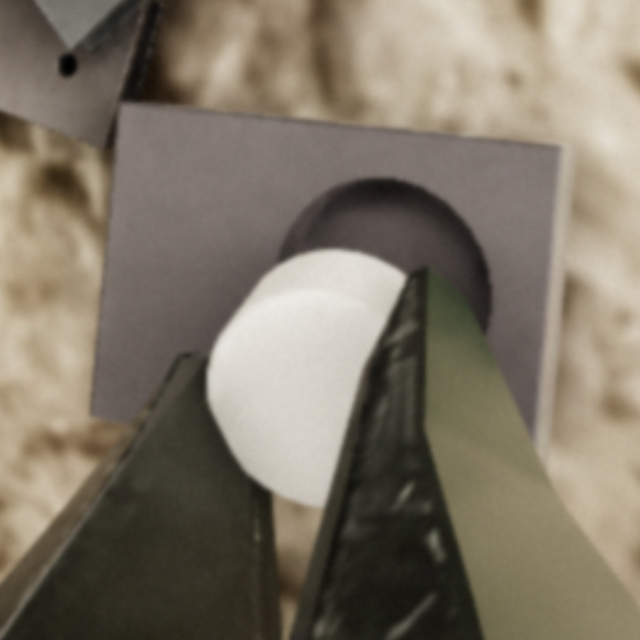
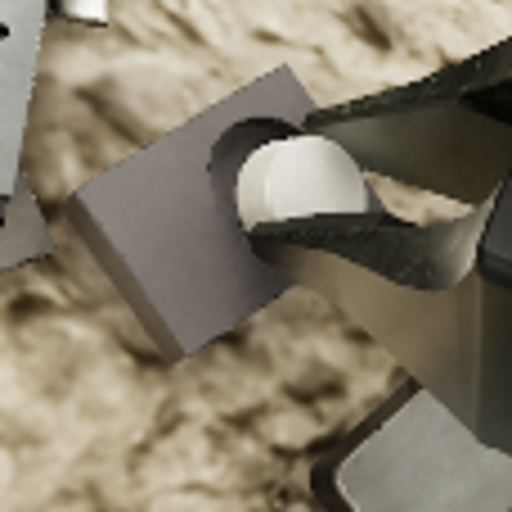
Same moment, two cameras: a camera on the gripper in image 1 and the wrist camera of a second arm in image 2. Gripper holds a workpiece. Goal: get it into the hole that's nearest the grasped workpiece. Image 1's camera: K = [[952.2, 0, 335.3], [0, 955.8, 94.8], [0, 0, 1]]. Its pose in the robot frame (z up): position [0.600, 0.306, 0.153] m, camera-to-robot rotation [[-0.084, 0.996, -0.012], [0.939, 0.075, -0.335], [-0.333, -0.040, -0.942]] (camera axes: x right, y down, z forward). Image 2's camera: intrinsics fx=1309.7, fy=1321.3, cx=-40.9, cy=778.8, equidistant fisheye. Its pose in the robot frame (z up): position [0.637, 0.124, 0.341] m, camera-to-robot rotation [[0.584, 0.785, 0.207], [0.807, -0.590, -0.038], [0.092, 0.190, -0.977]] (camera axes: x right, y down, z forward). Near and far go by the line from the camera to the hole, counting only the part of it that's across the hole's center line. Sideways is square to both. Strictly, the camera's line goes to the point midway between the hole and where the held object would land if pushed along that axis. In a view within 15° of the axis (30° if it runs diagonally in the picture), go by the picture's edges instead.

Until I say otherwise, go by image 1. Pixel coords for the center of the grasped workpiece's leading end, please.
[343, 349]
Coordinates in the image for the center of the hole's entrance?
[378, 291]
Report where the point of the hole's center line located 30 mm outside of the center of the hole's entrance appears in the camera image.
[303, 331]
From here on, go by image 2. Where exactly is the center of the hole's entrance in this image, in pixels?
[269, 175]
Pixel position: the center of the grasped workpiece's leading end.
[285, 199]
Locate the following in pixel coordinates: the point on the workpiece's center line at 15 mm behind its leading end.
[318, 195]
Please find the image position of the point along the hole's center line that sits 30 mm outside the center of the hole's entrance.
[309, 145]
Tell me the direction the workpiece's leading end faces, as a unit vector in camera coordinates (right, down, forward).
[-0.33, -0.30, 0.90]
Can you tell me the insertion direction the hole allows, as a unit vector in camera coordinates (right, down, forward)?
[-0.09, -0.19, 0.98]
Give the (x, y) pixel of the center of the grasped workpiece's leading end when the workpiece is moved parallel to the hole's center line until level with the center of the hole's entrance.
[278, 205]
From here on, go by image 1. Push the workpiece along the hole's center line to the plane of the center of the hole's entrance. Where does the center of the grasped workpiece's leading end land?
[356, 340]
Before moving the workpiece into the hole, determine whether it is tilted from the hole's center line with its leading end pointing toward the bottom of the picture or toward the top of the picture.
up
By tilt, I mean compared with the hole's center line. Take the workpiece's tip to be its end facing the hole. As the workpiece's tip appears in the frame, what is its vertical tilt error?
Tip tilted up
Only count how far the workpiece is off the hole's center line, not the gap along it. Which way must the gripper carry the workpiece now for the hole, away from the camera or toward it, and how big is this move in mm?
Toward the camera, 6.8 mm.
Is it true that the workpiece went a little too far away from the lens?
Yes
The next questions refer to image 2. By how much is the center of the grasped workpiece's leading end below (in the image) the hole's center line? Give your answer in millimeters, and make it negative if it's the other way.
7.7
